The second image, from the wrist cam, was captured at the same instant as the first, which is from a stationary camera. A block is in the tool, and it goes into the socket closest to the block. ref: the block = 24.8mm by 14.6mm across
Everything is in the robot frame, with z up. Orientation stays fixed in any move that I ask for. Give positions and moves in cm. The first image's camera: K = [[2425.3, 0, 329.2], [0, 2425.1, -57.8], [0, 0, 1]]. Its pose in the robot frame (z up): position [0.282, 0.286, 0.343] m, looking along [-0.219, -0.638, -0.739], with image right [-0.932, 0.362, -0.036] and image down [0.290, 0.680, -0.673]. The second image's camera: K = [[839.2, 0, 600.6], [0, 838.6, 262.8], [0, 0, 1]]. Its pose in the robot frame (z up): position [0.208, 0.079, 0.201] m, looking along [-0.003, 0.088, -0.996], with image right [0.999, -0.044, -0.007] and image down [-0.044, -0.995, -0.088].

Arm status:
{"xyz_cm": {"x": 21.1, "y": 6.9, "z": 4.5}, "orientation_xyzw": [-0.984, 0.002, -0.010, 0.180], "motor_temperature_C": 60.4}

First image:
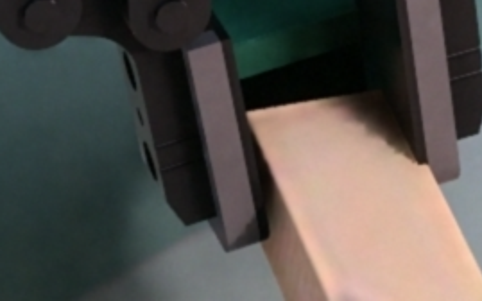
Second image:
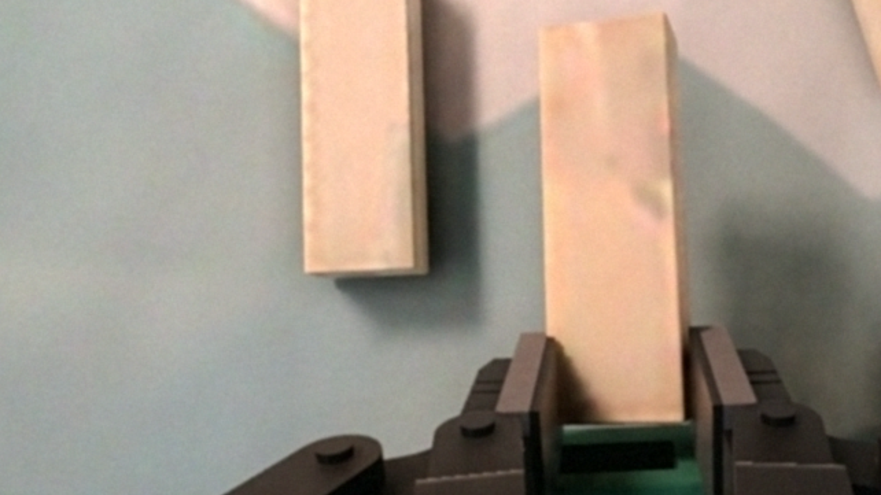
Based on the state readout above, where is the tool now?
{"x": 21.1, "y": 6.9, "z": 4.5}

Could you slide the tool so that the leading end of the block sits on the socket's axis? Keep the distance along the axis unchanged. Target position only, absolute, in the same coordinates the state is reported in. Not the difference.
{"x": 20.7, "y": 6.9, "z": 4.5}
